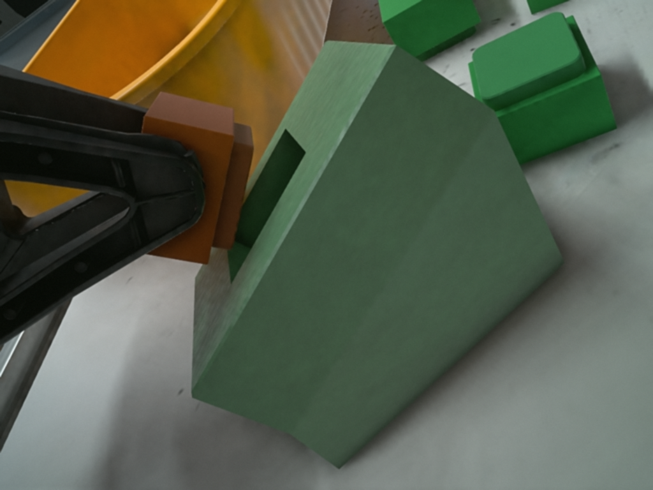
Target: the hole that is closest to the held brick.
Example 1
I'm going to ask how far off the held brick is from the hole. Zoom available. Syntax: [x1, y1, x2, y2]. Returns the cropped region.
[60, 40, 400, 380]
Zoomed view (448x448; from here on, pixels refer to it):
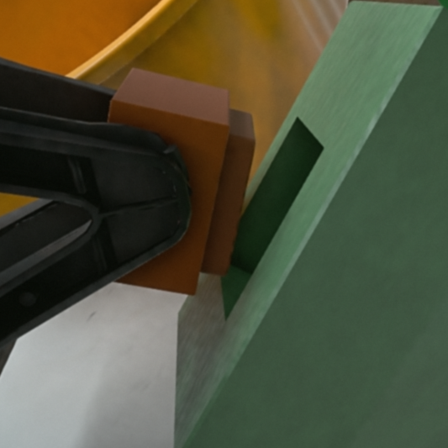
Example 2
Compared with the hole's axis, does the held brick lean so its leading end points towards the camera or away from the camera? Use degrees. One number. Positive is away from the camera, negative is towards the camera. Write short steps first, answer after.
If it were straight, the held brick would be seen about 81° from end-on
It's seen about 86° from end-on
Its rear end leans 86 - 81 = 5° away from the camera, so its leading end points towards the camera
So: -5
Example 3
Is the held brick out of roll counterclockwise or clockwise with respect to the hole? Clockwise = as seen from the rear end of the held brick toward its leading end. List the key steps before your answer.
Across its leading end, its midline runs from (225, 255) to (254, 125)
Matched to the hole, that would run from (225, 257) to (253, 124)
So it's rolled about 5° clockwise
So: clockwise
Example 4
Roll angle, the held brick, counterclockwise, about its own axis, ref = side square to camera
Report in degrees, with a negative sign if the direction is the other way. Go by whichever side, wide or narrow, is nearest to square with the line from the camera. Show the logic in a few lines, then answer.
Across its leading end, its midline runs from (225, 255) to (254, 125)
Square to the camera, that would run from (226, 260) to (252, 123)
So it's rolled about 17° clockwise
So: -17
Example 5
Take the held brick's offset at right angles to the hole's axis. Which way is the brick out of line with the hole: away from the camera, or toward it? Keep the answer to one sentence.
It is out of line away from the camera.
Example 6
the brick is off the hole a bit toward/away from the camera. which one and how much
away, 7.1 mm
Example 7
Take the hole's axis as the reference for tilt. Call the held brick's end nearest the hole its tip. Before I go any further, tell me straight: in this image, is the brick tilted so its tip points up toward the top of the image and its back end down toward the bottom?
Yes
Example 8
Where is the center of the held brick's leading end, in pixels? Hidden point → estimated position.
(239, 192)
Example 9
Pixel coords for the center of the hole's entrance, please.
(264, 210)
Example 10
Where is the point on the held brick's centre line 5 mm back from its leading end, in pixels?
(213, 187)
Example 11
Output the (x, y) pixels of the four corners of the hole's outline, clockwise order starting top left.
(297, 116), (324, 147), (225, 322), (218, 258)
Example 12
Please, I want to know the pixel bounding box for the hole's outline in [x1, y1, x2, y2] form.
[218, 116, 324, 322]
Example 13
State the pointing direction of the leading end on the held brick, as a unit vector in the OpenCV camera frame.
[0.96, 0.18, 0.23]
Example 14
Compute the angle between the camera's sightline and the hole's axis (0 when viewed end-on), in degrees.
78
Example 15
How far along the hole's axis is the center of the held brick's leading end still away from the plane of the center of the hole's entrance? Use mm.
4.4 mm
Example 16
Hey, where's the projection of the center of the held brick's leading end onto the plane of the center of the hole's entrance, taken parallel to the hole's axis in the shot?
(259, 202)
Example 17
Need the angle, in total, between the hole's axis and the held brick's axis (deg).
17
